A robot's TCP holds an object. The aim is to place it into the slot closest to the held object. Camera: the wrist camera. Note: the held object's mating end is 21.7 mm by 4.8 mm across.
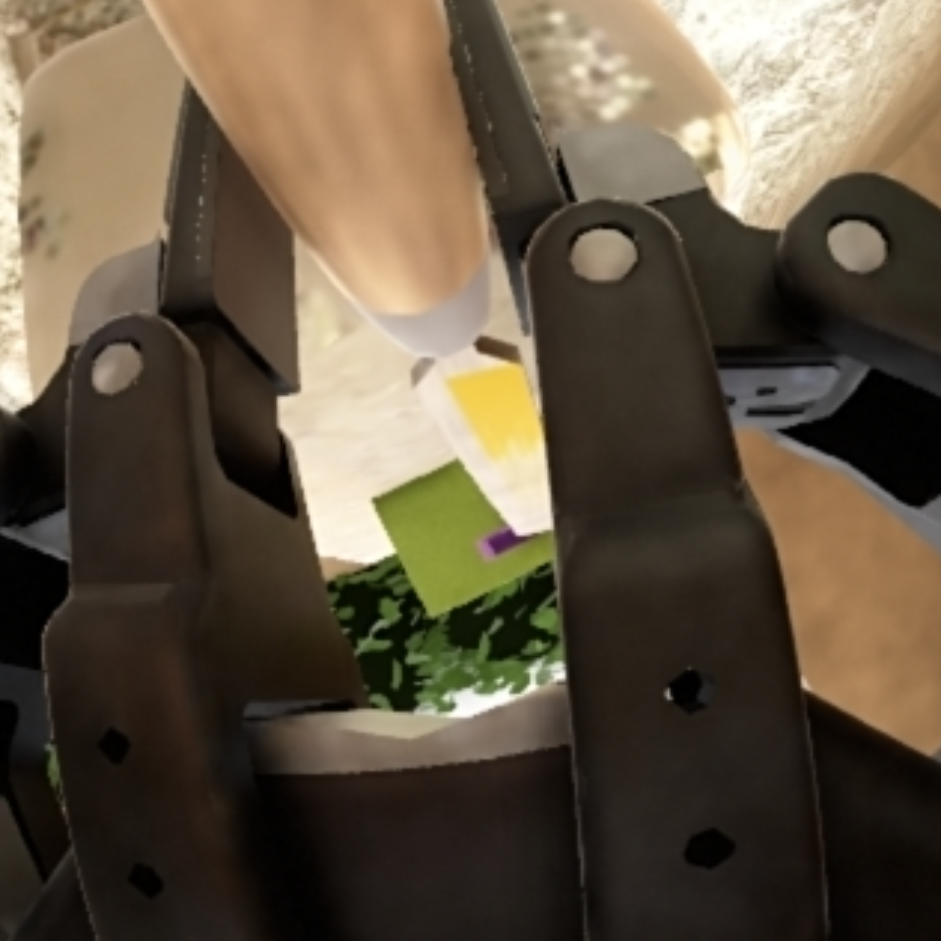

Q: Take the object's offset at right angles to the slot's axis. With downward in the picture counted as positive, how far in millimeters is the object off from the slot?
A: -4 mm
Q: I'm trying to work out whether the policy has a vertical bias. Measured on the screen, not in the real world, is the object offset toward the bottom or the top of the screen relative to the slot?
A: Top
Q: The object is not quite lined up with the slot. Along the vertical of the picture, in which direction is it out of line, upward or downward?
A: Upward
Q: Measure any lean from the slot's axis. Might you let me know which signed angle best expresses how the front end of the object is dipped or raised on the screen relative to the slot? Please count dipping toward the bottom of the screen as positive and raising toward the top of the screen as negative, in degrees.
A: +10.2°
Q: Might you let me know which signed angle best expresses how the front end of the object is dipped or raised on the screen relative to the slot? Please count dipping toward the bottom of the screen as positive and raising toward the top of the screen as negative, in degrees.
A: +10.2°
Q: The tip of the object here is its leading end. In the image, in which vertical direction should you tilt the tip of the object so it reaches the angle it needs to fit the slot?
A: Up
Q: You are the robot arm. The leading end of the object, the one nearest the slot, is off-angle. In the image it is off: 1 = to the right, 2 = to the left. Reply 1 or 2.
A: 1
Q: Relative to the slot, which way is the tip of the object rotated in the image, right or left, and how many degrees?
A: Right, 3.0 degrees
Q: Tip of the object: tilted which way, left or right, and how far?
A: 3.0° to the right
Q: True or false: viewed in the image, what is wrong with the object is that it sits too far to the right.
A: True
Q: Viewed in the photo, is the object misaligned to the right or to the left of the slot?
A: Right
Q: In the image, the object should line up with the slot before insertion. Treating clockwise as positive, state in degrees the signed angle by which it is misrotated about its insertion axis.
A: +16.3°
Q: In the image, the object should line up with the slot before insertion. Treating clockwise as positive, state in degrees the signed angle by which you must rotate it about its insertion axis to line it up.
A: -16.3°
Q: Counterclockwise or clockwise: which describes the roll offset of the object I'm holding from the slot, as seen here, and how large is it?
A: Clockwise, 16.3°.
